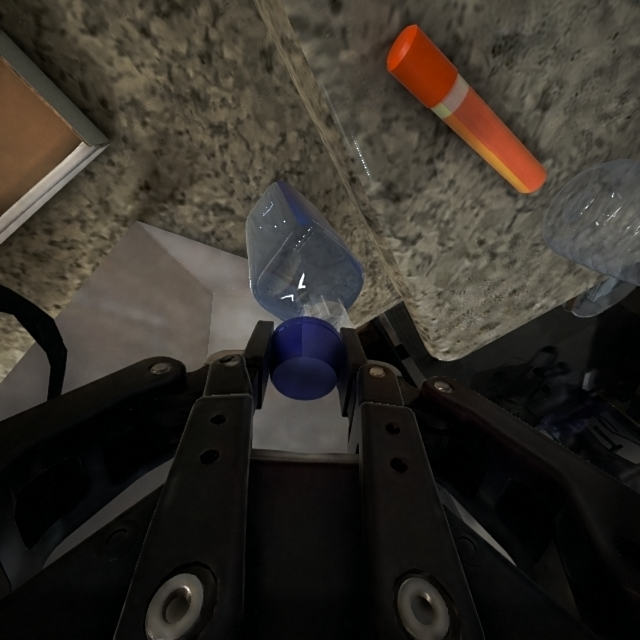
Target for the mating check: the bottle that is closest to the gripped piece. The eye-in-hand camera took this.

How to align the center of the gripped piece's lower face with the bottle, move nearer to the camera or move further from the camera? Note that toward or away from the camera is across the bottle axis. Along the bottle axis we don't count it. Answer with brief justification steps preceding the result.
Leading end at (306, 343), bottle at (330, 335)
Gap along the axis ≈ 9.0 mm
Pushed straight on, it lands at (302, 330)
Its miss has a component of 13.0 px nearer to the camera
Scale that way ≈ 1.51 px/mm
Offset = 13.0 / 1.51 = 8.6 mm
Answer: further

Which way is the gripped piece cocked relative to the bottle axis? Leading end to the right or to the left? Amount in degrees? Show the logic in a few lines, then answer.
Leading end at (306, 343)
20 mm back along its center line: (304, 377)
If it were straight, that would be at (315, 377)
The difference has a component of 10.2 px to the left
At about 2.55 px/mm, that's 10.2 / 2.55 = 4.0 mm
Its back end leans asin(4.0 / 20) = 12° that way, so its leading end points to the right
Answer: right, 12°

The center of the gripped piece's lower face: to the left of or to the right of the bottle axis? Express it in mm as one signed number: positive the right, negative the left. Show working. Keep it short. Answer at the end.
Leading end at (306, 343), bottle at (330, 335)
Gap along the axis ≈ 9.0 mm
Pushed straight on, it lands at (302, 330)
Its miss has a component of 24.7 px to the left
Scale that way ≈ 2.06 px/mm
Offset = 24.7 / 2.06 = 12.0 mm
Answer: -12.0

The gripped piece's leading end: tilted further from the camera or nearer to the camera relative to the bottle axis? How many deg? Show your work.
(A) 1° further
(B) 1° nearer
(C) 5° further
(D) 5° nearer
Leading end at (306, 343)
20 mm back along its center line: (304, 377)
If it were straight, that would be at (315, 377)
The difference has a component of 2.6 px nearer to the camera
At about 1.63 px/mm, that's 2.6 / 1.63 = 1.6 mm
Its back end leans asin(1.6 / 20) = 5° that way, so its leading end points further from the camera
Answer: C

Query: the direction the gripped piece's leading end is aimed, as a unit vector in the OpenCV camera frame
[-0.01, -0.60, 0.80]
